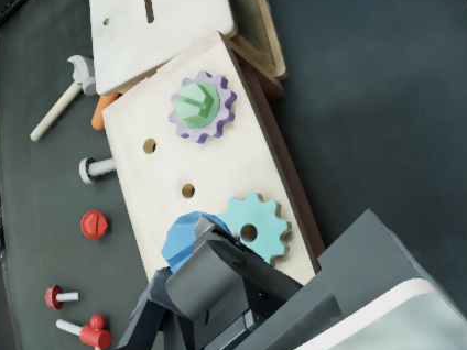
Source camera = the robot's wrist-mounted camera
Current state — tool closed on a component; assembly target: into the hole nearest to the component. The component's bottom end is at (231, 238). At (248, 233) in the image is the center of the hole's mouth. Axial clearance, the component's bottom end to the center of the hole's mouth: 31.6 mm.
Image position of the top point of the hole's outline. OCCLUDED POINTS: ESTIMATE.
(248, 223)

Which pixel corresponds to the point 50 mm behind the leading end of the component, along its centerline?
(194, 249)

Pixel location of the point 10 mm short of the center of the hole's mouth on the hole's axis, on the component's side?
(241, 233)

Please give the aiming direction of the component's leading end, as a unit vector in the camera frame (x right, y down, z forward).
[0.41, -0.14, 0.90]

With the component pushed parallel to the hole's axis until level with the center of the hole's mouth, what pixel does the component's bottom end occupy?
(255, 238)

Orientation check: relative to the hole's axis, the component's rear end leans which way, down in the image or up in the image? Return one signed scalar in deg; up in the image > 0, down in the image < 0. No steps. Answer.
-5

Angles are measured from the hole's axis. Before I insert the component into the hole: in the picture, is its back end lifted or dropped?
Dropped

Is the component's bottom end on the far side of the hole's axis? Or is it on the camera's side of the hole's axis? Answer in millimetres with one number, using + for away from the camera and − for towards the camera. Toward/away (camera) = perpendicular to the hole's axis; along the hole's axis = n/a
-5

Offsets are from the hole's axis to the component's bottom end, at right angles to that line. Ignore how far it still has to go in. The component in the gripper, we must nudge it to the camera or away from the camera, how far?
Away from the camera, 5 mm.

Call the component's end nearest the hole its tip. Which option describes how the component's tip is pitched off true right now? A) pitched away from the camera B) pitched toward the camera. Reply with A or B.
A

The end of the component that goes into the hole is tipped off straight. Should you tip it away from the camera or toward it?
toward

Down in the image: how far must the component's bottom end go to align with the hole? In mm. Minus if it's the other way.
-3

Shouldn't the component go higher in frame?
Yes
